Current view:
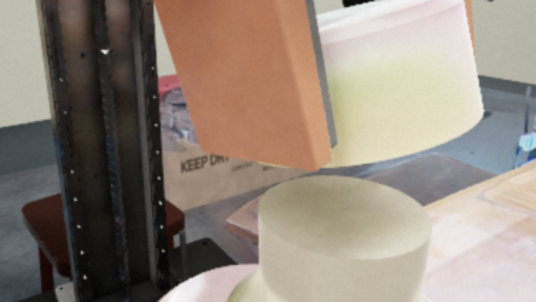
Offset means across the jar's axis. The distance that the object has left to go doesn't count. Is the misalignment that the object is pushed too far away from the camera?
No

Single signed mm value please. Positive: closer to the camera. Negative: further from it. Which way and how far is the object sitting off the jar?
1.8

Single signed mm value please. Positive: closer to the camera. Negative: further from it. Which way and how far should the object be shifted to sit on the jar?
-1.8

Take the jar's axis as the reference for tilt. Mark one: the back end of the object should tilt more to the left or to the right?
right

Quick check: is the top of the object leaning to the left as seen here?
Yes.
